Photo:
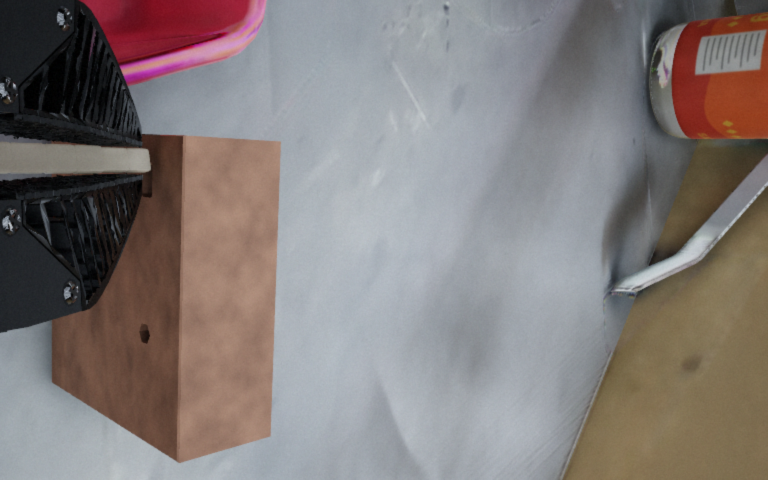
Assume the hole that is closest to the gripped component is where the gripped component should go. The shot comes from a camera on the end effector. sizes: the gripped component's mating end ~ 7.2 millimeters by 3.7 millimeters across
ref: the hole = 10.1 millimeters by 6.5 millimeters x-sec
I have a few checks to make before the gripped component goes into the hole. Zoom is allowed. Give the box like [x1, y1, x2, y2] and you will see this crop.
[0, 90, 190, 280]
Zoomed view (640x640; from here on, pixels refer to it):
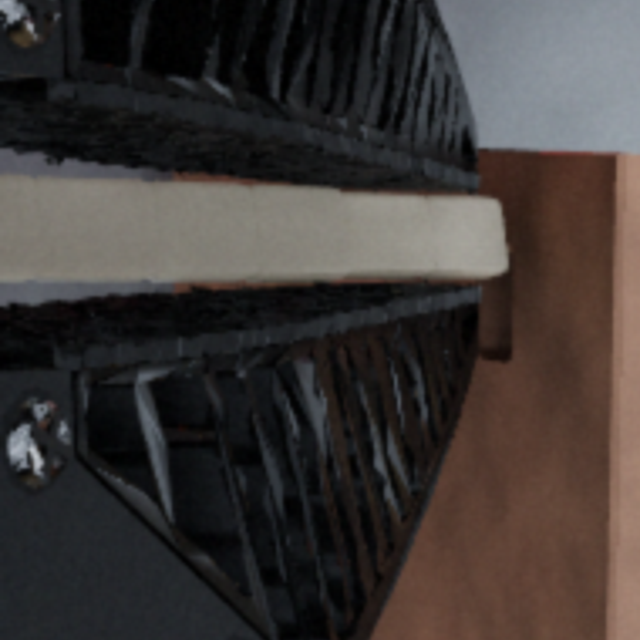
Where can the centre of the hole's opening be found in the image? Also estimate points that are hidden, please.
(494, 301)
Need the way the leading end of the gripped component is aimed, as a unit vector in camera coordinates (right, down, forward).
[0.65, -0.06, 0.76]
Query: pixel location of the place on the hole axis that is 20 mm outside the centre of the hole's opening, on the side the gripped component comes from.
(258, 298)
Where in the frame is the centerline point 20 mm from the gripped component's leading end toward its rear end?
(265, 233)
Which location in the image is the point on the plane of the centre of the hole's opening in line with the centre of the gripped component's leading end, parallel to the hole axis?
(510, 239)
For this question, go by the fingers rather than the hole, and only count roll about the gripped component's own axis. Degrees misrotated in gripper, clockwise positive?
-12°
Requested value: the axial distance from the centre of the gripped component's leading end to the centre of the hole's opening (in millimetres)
1.3
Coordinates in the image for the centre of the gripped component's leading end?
(496, 238)
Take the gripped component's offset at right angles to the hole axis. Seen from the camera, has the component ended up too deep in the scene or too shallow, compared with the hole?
Too shallow
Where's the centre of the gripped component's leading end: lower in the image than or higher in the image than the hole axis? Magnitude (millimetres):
5.3 mm higher
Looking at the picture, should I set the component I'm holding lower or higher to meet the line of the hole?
lower
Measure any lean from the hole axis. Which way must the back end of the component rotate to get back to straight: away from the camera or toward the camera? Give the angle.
Away from the camera, 4°
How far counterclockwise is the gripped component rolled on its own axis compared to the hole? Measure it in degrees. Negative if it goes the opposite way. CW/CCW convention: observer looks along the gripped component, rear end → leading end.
14
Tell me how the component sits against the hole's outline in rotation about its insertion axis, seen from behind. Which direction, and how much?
Counterclockwise, 14 degrees
